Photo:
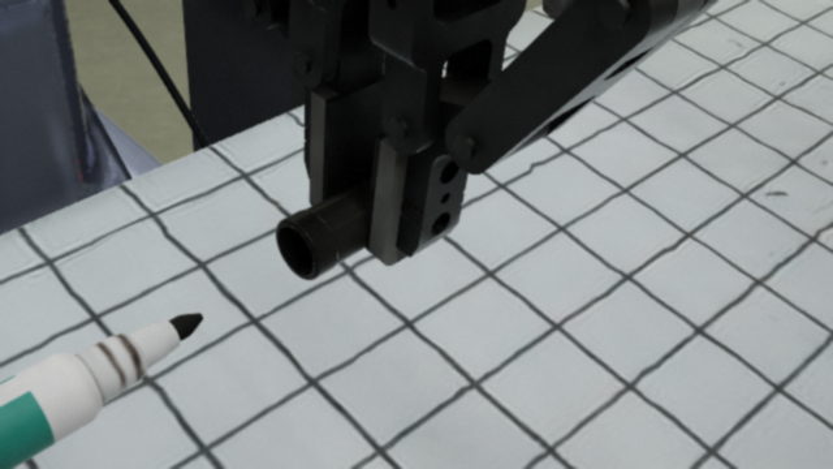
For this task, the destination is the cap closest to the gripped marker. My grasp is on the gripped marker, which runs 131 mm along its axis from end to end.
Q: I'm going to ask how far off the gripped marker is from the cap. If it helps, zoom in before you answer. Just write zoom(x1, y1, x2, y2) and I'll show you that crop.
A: zoom(20, 100, 370, 450)
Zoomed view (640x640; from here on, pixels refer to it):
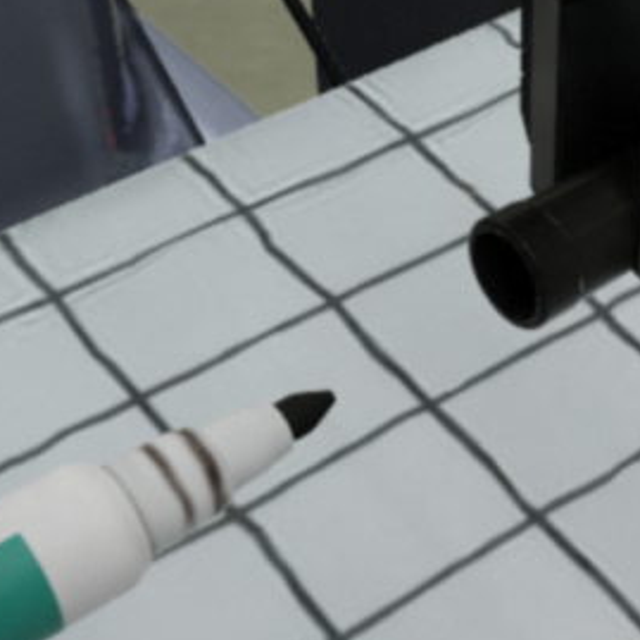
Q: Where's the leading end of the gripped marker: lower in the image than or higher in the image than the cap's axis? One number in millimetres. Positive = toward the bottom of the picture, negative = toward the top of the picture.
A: 2.7
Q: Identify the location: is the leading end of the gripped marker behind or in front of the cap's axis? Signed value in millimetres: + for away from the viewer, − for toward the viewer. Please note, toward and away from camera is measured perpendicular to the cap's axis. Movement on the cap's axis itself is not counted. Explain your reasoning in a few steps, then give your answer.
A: Leading end at (332, 395), cap at (504, 276)
Gap along the axis ≈ 25.5 mm
Pushed straight in, it lands at (493, 306)
Its miss has a component of 24.3 px away from the viewer
Scale that way ≈ 3.6 px/mm
Offset = 24.3 / 3.6 = 6.8 mm
Answer: 6.8
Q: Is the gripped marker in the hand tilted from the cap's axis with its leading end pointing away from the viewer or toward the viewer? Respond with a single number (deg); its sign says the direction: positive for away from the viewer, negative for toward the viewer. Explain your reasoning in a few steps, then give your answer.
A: If it were straight, the gripped marker would be seen about 68° from end-on
It's seen about 68° from end-on
Its back end leans 68 - 68 = 0°
Answer: 0
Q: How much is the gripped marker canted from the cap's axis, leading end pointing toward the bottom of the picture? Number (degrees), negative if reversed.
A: 0
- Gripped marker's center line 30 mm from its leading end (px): (113, 518)
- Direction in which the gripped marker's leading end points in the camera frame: [0.70, -0.42, 0.58]
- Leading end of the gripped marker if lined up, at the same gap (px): (340, 366)
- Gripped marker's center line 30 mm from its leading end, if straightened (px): (113, 517)
